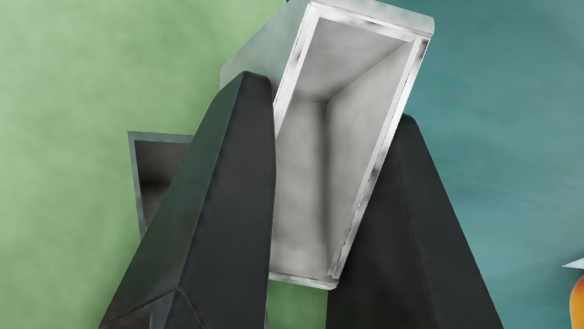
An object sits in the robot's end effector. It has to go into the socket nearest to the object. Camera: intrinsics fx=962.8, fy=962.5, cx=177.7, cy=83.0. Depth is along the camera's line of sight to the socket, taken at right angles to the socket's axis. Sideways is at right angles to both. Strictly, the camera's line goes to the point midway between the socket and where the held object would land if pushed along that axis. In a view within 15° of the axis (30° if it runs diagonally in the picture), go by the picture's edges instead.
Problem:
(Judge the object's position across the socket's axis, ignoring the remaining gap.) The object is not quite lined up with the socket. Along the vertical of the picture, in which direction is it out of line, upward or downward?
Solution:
Downward

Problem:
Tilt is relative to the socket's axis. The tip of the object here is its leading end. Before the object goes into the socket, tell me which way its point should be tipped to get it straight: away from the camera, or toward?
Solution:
Toward

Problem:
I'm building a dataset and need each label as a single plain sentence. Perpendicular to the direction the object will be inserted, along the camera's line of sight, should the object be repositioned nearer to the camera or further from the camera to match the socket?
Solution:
It should be repositioned further from the camera.

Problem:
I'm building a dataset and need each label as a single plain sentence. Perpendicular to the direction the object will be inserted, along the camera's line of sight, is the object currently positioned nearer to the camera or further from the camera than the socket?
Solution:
It is positioned nearer to the camera.

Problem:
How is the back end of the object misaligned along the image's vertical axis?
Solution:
Tilted down

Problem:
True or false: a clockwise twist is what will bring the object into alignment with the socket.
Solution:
False

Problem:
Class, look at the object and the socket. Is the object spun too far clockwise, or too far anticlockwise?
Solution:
clockwise
